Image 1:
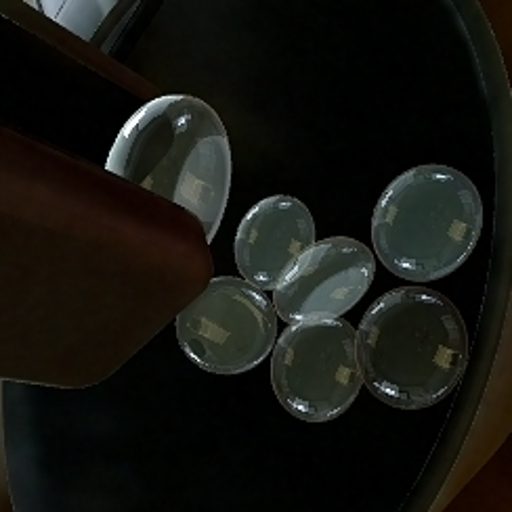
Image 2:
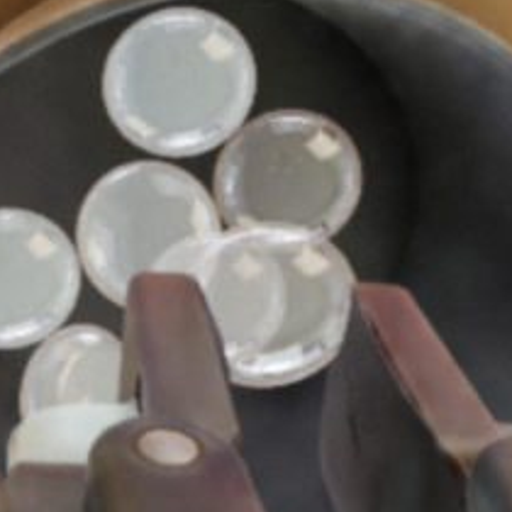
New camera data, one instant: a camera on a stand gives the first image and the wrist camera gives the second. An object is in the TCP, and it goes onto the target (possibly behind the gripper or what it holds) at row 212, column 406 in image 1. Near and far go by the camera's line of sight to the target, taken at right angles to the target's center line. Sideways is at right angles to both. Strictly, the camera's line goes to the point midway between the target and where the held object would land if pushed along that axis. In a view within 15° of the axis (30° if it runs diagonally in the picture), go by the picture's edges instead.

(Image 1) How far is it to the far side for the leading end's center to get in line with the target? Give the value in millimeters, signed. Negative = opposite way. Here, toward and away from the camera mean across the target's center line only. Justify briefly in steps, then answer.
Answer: Image 1: leading end at x=197, y=195, target at x=406, y=212
Image 2: leading end at x=260, y=285, target at x=187, y=97
Let g be the gap along the axis, d the offset away from image 1's camera, and s the offset downward in image 1
s ≈ 9.6 mm
In image 1 it looks 20.5 mm out along the axis: 0.61 g + 0.79 d - 0.07 s = 20.5
In image 2 it looks -2.4 mm across the axis (right is positive): -1.0 d - 0.08 s = -2.4
Solving: g = 32.6 mm, d = 1.6 mm
Final answer: -1.6
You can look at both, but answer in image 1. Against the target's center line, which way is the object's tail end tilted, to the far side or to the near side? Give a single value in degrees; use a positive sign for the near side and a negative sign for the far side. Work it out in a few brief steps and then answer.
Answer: Leading end at x=197, y=195
10 mm back along its center line: x=101, y=168
If it were straight, that would be at x=110, y=160
The difference has a component of 6.7 px to the far side
At about 4.9 px/mm, that's 6.7 / 4.9 = 1.4 mm
Its tail end leans asin(1.4 / 10) = 8° that way, so its leading end points to the near side
Final answer: -8
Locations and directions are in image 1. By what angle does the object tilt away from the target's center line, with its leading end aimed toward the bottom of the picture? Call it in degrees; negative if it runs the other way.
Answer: -7
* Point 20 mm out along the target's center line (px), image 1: x=320, y=162
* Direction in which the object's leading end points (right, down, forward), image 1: [0.73, 0.14, 0.67]
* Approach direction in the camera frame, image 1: [0.60, 0.19, 0.78]
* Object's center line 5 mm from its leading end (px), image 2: x=266, y=314
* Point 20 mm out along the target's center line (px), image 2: x=218, y=157
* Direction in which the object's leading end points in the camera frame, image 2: [-0.01, -0.51, 0.86]
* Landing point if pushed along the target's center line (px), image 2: x=203, y=169
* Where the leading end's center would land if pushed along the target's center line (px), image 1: x=371, y=264
